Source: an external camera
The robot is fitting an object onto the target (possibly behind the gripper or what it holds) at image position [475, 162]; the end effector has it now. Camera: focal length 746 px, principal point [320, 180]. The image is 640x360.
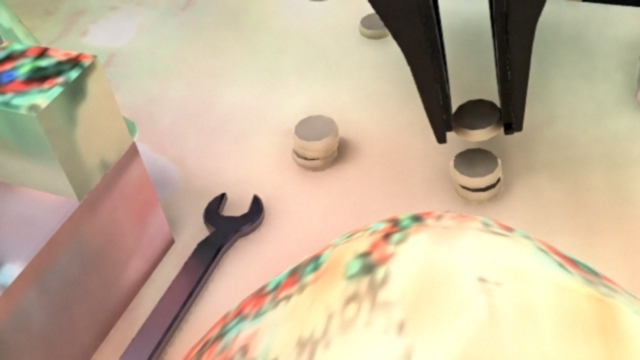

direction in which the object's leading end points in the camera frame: [0.24, 0.67, 0.70]
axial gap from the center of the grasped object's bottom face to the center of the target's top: 13 mm
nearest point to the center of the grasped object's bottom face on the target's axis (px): [476, 133]
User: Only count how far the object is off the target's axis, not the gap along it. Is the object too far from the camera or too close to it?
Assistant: Too far from the camera, by 4 mm.
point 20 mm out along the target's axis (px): [476, 114]
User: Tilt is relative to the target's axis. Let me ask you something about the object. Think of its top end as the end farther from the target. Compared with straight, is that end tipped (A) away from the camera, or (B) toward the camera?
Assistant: B
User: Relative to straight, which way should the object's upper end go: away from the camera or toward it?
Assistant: Its upper end should go away from the camera.
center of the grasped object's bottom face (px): [478, 124]
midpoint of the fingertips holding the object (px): [478, 127]
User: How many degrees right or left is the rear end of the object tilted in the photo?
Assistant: 5° left.
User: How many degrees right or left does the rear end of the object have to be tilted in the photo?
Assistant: 5° right.
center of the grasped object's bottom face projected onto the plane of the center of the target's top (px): [477, 154]
